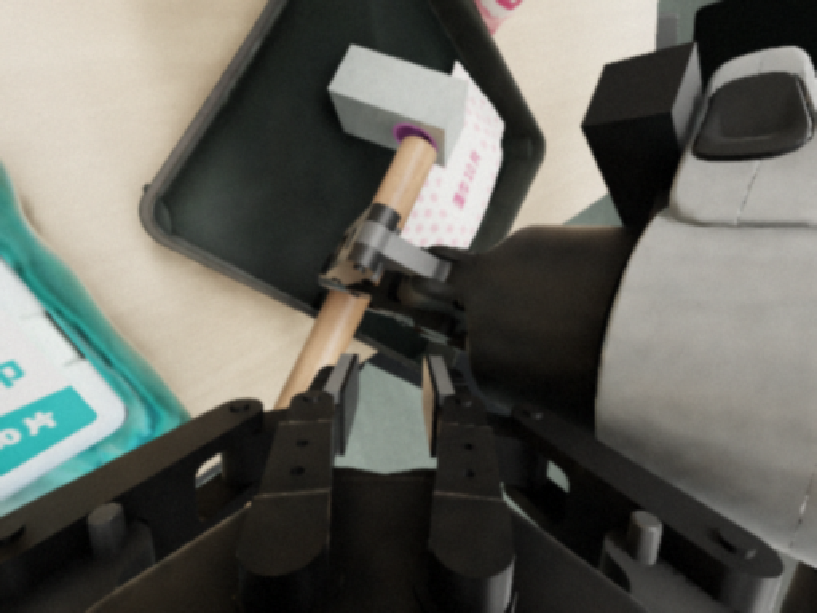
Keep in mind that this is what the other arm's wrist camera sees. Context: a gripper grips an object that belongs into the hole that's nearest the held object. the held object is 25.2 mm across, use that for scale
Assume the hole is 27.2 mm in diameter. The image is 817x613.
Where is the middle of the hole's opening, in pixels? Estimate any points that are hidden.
(414,140)
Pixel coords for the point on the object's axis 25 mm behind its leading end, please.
(405,179)
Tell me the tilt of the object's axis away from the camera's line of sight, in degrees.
60
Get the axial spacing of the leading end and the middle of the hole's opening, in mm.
2.5
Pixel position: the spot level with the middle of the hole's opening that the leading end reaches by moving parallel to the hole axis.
(421,144)
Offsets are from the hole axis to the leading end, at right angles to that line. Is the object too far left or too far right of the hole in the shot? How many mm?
Right, 5.1 mm
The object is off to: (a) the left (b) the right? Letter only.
b
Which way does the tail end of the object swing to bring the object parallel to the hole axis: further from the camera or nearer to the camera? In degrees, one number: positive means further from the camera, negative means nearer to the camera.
+1
